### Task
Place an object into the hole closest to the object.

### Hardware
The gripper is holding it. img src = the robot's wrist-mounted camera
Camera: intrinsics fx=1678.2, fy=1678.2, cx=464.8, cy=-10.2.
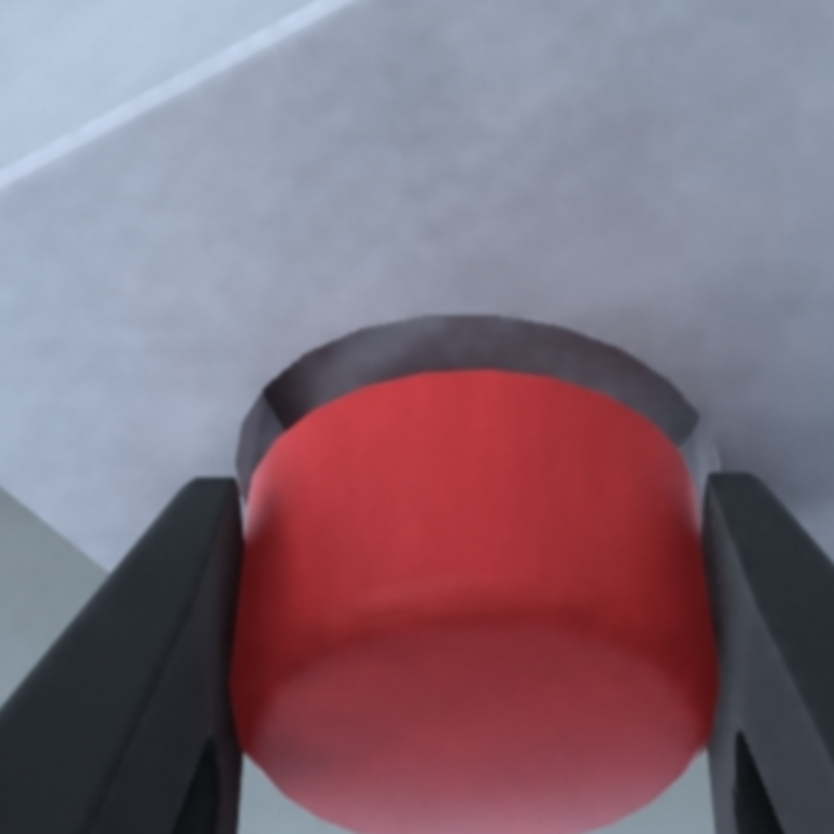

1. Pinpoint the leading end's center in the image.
[471, 516]
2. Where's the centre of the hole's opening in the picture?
[476, 482]
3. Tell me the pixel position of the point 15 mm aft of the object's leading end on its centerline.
[475, 729]
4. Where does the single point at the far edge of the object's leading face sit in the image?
[464, 641]
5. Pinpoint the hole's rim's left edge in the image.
[234, 467]
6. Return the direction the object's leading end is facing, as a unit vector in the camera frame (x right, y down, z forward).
[-0.01, -0.61, 0.79]
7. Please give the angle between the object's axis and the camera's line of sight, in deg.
55.1 deg
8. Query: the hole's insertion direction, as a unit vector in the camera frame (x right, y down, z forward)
[0.05, -0.59, 0.81]
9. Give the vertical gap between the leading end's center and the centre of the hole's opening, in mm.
3.3 mm
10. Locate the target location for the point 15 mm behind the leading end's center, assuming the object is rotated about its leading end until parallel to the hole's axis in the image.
[460, 725]
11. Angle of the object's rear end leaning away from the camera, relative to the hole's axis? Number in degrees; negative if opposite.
+1.5
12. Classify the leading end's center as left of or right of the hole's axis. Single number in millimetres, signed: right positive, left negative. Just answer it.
-0.2
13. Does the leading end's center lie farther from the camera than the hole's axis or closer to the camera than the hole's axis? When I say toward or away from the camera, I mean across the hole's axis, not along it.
Closer
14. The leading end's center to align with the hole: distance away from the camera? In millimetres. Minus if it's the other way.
+0.6
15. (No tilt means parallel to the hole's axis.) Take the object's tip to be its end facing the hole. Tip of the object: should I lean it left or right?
Right.
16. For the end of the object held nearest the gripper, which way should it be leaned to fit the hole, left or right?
left
